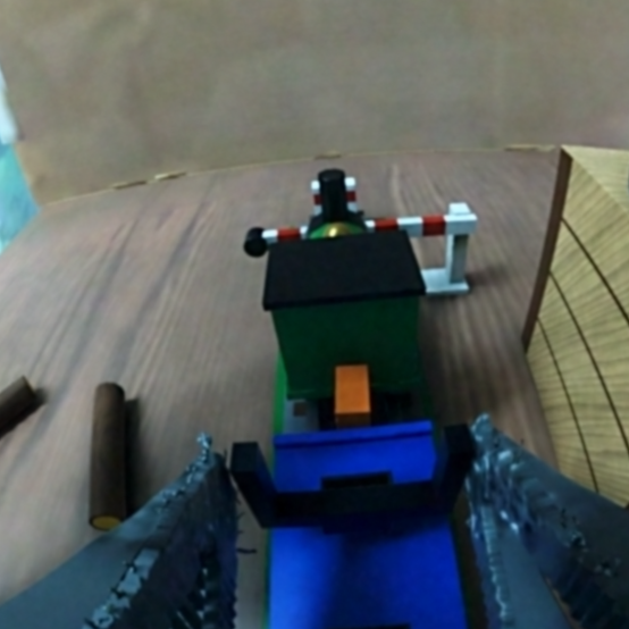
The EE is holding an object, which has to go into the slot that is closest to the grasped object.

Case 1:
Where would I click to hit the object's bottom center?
[357, 523]

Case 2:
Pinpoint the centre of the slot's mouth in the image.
[357, 489]

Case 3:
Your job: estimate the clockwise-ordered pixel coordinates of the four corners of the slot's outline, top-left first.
[323, 479], [388, 473], [391, 499], [324, 505]

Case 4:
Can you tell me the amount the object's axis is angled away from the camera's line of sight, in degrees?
22

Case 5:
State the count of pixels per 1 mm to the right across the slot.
3.1

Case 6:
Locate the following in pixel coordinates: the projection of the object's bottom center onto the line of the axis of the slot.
[356, 480]

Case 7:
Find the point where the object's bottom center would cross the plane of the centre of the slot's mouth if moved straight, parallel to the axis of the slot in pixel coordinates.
[358, 530]

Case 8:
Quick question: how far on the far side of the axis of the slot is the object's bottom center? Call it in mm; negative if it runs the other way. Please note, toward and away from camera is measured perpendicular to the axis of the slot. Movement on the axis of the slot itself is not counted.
-15

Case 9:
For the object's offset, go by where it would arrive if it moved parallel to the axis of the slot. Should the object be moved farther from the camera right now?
Yes

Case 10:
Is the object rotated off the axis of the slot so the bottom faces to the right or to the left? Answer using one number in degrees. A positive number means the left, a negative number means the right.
0

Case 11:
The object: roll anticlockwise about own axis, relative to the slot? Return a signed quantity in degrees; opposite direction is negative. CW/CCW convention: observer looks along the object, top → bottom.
0
